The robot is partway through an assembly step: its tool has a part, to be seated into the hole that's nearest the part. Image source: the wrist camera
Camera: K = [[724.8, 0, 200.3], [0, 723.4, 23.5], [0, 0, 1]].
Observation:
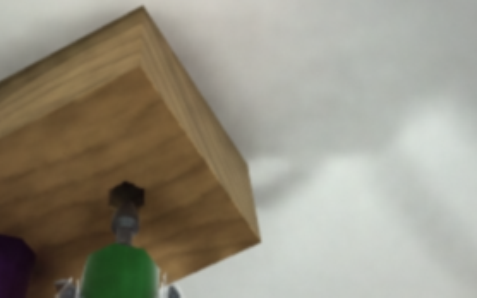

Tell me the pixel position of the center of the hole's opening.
(126, 198)

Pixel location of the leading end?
(127, 203)

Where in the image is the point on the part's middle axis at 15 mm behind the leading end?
(121, 267)

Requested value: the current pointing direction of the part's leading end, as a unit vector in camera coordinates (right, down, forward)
[-0.03, -0.43, 0.90]

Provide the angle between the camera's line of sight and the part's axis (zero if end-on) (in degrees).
39 degrees

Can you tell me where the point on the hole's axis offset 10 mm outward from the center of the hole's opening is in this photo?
(124, 237)

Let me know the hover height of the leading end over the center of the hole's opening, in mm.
4.1 mm

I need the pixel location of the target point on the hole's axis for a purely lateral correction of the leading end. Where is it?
(125, 213)

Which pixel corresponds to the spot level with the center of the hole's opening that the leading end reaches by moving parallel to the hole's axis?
(128, 188)

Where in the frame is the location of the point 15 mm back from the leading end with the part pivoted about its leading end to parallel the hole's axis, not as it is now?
(123, 267)

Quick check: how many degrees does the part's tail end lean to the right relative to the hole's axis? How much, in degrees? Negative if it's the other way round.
-1

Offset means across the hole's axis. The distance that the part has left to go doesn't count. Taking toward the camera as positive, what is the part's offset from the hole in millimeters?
2.3 mm

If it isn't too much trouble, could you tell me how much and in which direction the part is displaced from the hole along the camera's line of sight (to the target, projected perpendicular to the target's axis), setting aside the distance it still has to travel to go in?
2.3 mm toward the camera
